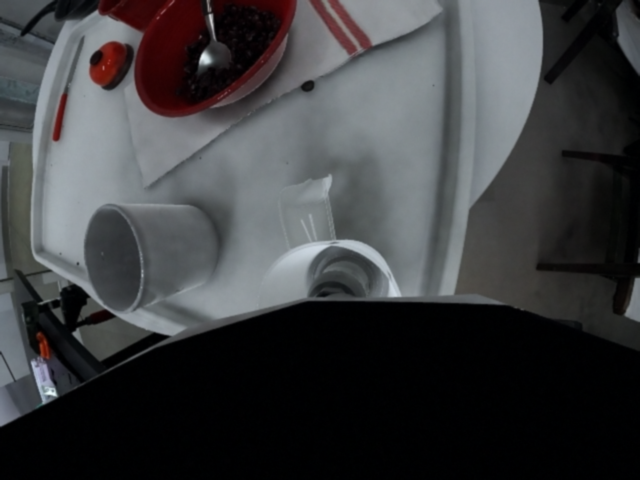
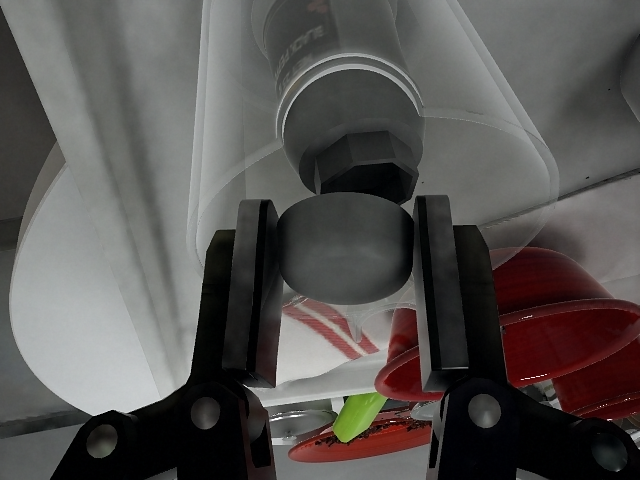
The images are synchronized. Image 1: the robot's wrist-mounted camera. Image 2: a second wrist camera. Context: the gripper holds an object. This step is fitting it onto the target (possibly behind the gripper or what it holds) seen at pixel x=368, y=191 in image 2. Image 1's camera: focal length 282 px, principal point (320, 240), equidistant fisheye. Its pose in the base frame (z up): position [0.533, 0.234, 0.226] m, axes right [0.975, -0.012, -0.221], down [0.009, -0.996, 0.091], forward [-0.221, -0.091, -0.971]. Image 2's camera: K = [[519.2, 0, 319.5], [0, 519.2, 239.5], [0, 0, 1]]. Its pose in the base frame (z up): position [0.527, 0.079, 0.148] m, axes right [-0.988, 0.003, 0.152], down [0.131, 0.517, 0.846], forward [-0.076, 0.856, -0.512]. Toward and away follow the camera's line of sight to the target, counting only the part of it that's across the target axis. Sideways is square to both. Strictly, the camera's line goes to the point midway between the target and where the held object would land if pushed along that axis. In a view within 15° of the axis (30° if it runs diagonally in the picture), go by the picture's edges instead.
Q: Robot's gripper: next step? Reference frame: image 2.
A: Tilt the object's tail end 10° right and 2° to the far side, pivoting on its leading end. Shift the object 7.3 mm right and 2.6 mm to the far side. Then guide it straight on.
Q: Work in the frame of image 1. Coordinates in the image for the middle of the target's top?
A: (329, 311)
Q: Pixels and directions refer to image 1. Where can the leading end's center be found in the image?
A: (339, 321)
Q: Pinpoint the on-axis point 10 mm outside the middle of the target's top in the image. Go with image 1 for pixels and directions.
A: (326, 317)
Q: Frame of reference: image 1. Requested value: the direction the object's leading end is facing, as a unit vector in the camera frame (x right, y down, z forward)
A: [0.04, -0.10, 0.99]
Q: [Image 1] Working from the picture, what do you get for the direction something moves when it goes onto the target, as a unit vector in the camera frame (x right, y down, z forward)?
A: [0.22, -0.09, 0.97]
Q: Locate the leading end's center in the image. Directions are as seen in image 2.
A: (345, 233)
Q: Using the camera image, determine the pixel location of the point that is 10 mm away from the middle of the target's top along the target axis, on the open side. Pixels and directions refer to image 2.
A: (376, 226)
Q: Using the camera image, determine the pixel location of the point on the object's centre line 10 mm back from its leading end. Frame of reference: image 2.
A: (345, 273)
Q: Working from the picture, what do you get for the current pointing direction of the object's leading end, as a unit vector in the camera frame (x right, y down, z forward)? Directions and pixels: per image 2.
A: [0.03, -0.85, 0.52]
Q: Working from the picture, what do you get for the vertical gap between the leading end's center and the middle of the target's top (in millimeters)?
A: 11.5
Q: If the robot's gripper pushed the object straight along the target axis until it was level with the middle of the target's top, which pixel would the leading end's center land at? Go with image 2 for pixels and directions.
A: (336, 192)
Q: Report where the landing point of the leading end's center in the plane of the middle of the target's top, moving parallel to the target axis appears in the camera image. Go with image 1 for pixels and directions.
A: (343, 313)
